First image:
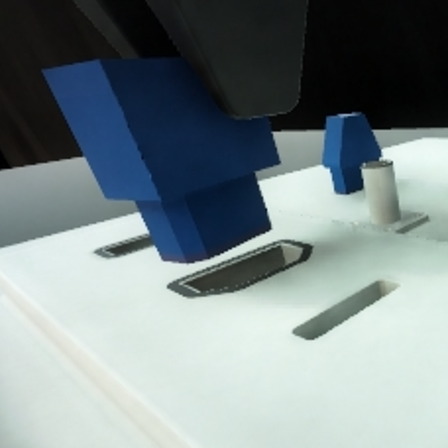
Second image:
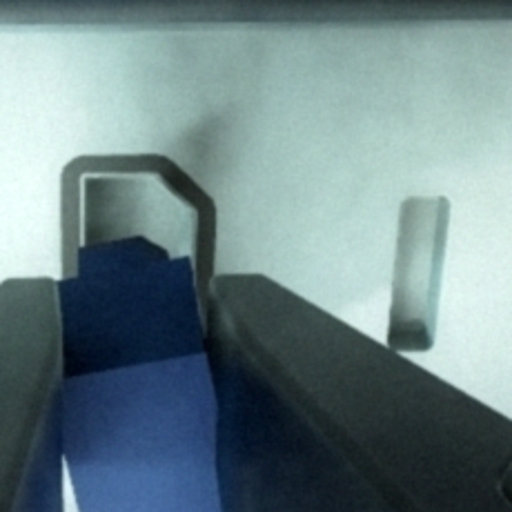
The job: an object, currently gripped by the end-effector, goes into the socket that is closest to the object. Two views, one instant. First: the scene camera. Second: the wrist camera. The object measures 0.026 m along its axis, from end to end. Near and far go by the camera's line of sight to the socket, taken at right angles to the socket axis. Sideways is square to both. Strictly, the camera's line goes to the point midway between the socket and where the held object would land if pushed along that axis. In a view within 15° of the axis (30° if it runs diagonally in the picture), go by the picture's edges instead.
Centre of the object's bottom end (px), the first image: (225, 242)
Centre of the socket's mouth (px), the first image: (251, 266)
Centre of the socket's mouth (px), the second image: (137, 266)
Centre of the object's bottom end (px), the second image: (137, 317)
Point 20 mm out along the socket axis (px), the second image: (149, 371)
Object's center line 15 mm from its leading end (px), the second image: (145, 404)
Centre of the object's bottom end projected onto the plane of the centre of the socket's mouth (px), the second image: (135, 290)
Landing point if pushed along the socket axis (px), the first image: (236, 271)
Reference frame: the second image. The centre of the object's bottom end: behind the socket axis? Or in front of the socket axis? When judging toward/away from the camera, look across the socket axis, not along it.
Behind
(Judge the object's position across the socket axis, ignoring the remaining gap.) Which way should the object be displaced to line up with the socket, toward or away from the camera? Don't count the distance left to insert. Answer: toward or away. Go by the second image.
toward
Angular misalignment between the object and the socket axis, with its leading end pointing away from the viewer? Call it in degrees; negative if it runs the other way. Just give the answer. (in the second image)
-1
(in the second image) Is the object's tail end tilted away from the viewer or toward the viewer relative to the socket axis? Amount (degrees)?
1° away
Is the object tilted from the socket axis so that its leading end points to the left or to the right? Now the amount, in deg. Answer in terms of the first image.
1° right
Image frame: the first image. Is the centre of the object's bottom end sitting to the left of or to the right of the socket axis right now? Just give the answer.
Left
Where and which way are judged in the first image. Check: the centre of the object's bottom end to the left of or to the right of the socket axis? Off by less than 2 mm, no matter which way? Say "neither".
Left
